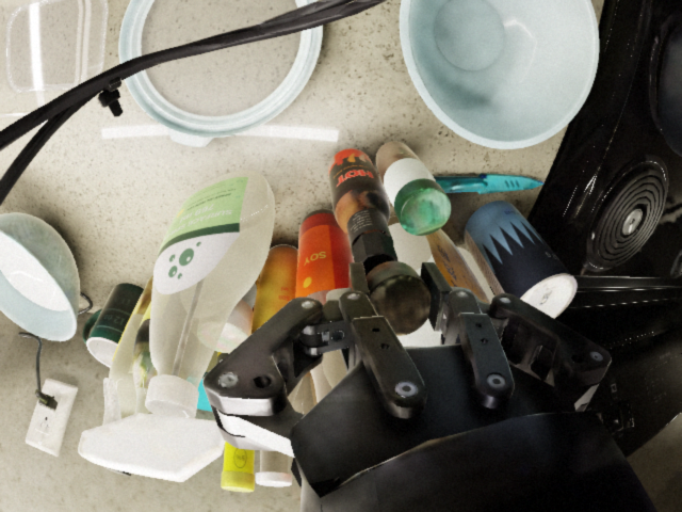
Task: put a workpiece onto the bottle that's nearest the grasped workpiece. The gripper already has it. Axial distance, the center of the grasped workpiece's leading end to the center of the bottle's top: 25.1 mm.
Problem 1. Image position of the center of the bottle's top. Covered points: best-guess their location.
(378, 268)

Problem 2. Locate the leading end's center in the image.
(391, 289)

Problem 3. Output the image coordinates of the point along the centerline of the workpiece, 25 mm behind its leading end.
(400, 308)

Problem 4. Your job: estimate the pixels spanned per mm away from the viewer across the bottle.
1.1

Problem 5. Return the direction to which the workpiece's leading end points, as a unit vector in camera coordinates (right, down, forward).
[-0.01, -0.26, 0.96]

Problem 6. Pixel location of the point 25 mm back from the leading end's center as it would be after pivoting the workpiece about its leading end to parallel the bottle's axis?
(401, 324)

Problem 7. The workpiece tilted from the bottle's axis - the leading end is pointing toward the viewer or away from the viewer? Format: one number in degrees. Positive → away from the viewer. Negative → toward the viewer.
25

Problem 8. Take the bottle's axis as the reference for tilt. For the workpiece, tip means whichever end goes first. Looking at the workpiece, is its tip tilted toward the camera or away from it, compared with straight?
away

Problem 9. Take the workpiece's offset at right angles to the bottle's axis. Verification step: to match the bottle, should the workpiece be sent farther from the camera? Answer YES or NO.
YES

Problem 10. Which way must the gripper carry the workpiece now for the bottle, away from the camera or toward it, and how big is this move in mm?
Away from the camera, 5.8 mm.
